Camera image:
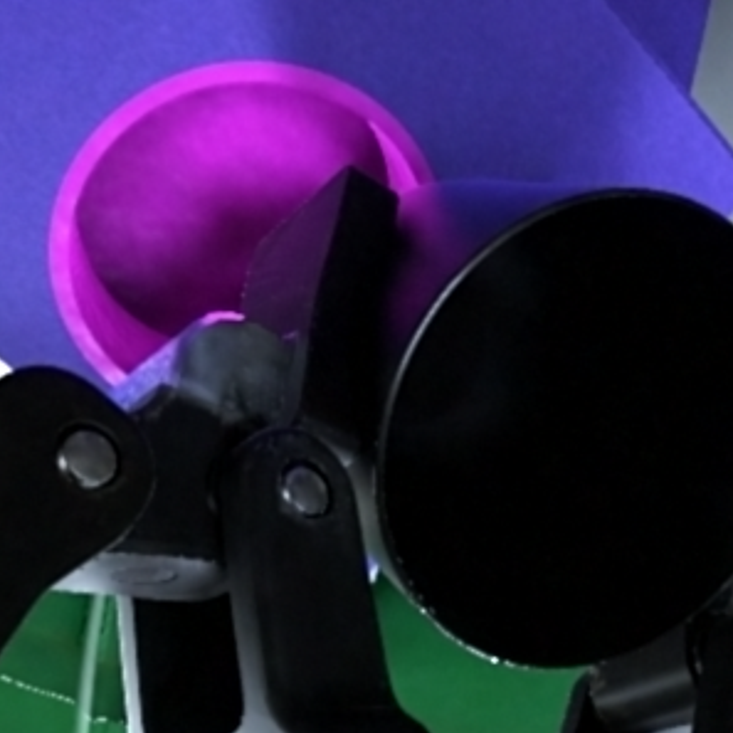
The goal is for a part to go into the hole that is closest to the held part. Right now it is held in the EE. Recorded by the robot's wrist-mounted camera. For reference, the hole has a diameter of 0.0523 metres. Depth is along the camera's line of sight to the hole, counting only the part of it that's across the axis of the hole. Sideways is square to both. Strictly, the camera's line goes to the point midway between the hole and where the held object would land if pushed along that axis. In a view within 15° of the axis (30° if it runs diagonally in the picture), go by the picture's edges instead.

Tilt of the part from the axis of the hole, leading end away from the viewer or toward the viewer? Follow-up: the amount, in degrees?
11.0 degrees away
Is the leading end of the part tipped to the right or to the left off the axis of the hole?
Left
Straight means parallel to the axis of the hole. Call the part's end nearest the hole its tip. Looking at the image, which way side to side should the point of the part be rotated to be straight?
Right
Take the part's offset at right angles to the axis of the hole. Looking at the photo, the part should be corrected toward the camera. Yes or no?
Yes
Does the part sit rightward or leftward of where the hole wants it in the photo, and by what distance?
Rightward, 15.6 mm
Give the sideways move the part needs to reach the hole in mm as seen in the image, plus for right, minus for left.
-15.6 mm
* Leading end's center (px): [414, 347]
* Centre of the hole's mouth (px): [252, 259]
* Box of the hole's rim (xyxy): [67, 80, 428, 416]
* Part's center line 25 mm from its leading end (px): [492, 384]
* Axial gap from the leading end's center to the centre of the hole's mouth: 5.9 mm
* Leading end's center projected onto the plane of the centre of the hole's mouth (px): [403, 330]
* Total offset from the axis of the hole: 26.2 mm
